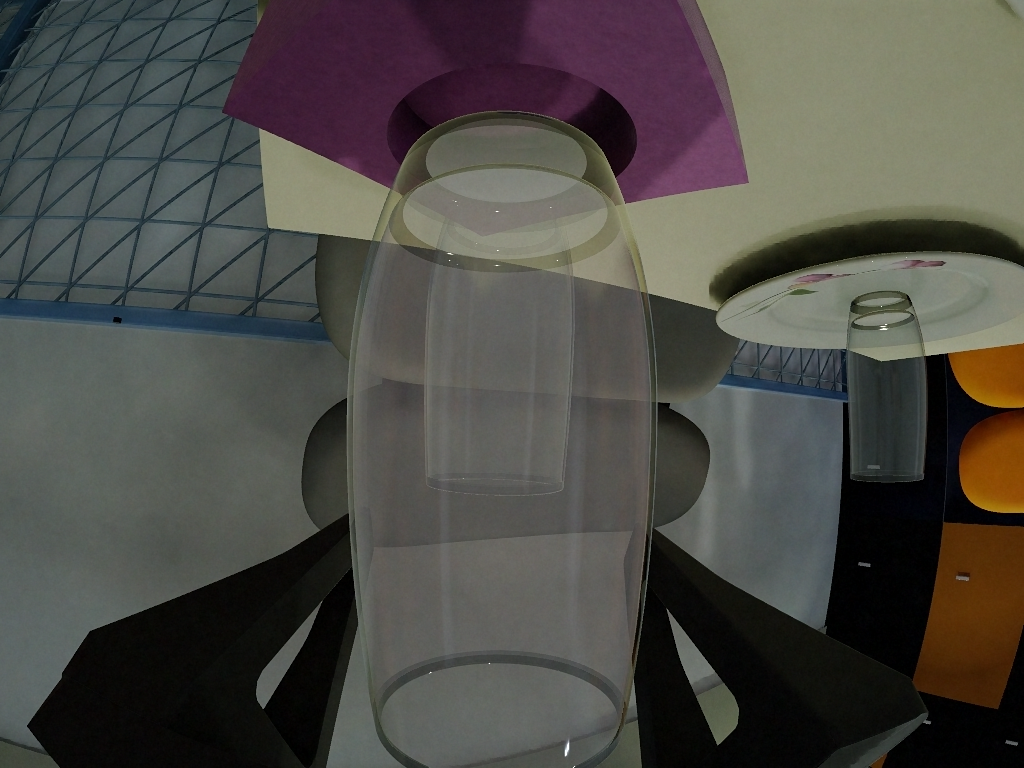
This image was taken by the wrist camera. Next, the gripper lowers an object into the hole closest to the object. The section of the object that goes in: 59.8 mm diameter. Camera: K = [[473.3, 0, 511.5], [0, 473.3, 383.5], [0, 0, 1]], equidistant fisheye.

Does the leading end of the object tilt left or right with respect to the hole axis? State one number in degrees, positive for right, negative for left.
-1
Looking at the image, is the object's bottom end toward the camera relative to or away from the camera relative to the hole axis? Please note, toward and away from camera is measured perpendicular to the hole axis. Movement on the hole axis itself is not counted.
Away
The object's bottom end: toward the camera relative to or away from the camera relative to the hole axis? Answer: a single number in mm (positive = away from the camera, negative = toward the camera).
3.9
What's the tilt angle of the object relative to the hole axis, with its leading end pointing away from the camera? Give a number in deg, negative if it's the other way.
0
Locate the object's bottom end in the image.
x=506, y=166
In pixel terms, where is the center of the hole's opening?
x=511, y=147
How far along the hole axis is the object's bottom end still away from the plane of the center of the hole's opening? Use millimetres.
3.3 mm
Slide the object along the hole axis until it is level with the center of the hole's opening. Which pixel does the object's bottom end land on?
x=506, y=155
